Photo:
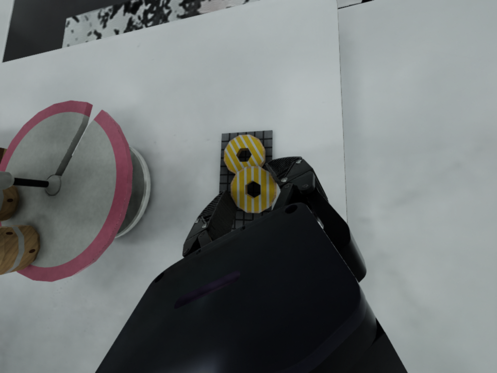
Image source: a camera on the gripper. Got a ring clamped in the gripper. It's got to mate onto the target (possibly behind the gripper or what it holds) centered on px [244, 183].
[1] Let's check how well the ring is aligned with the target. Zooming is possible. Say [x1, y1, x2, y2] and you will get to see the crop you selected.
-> [180, 90, 390, 300]
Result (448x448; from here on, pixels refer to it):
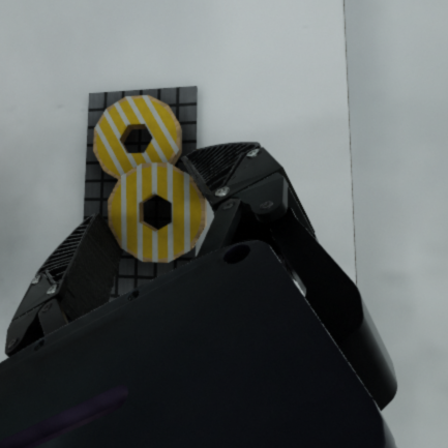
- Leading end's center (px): (158, 211)
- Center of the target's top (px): (138, 199)
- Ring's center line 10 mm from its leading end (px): (155, 212)
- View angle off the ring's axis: 12°
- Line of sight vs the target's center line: 15°
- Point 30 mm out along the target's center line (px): (125, 192)
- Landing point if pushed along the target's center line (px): (162, 214)

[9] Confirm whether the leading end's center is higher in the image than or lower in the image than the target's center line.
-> Lower

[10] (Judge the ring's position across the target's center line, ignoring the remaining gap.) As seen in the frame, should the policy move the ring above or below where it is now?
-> Above

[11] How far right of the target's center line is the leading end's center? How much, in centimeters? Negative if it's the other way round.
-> +1.57

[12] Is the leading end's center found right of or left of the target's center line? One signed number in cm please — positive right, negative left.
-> +1.57

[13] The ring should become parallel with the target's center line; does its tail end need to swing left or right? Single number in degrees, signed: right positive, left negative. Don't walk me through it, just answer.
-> +2

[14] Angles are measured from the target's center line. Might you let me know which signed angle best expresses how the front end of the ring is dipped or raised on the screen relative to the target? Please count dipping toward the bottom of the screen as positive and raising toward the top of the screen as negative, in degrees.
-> -8°

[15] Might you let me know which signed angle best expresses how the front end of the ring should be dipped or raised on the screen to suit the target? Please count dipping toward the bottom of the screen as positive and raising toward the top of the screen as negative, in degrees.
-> +8°
